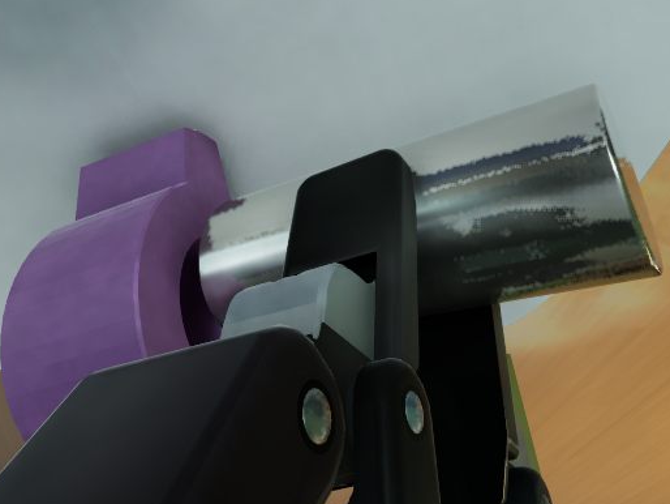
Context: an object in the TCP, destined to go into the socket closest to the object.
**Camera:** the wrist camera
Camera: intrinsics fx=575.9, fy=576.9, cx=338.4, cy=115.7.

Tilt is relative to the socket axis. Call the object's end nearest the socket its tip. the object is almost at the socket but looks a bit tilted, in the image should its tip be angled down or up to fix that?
its tip should be angled down.
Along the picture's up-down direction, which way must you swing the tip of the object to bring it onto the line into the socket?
Downward
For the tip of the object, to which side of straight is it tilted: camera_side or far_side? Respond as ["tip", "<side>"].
["tip", "far_side"]
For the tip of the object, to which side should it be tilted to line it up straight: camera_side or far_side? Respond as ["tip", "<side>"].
["tip", "camera_side"]
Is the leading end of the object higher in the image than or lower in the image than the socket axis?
higher
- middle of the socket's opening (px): [225, 307]
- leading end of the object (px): [248, 268]
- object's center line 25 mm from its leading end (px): [340, 246]
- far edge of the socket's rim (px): [258, 295]
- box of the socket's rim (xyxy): [179, 234, 263, 388]
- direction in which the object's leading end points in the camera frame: [-0.83, 0.31, 0.46]
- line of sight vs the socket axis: 59 deg
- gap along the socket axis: 8.4 mm
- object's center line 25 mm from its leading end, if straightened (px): [348, 238]
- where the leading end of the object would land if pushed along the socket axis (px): [216, 278]
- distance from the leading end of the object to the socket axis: 6.8 mm
